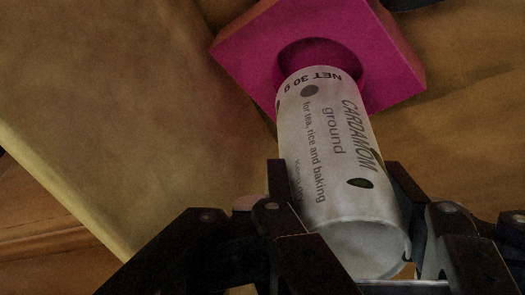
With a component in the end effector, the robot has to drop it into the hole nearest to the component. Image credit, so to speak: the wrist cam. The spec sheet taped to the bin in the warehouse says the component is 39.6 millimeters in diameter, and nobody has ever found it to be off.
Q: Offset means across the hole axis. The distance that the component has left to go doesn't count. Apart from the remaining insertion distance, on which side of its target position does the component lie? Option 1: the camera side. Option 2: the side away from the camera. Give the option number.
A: 2
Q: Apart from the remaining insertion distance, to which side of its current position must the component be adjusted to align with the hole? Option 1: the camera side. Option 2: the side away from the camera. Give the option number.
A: 1
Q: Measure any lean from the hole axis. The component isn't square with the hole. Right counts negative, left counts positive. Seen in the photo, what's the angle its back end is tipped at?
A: -13°
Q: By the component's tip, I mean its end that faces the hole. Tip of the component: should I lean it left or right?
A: Right.
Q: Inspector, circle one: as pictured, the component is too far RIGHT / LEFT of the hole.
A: Right
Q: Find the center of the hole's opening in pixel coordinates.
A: (316, 78)
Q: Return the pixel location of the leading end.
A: (316, 100)
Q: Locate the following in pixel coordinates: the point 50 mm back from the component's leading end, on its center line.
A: (331, 173)
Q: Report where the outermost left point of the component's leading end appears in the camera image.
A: (275, 97)
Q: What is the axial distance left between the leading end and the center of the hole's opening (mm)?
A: 9.5 mm
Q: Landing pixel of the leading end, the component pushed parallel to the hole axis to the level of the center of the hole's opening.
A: (319, 88)
